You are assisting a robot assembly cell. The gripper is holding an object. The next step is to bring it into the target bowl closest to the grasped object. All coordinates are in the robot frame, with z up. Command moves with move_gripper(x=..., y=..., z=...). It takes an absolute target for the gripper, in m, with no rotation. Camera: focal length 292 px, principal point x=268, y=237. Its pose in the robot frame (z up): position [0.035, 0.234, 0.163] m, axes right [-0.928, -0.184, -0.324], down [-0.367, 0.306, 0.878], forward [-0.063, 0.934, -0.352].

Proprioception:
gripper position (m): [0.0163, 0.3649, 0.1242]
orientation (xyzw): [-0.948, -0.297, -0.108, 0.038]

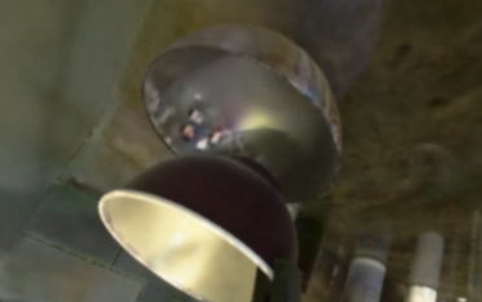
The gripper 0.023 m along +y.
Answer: move_gripper(x=0.0163, y=0.3879, z=0.1242)
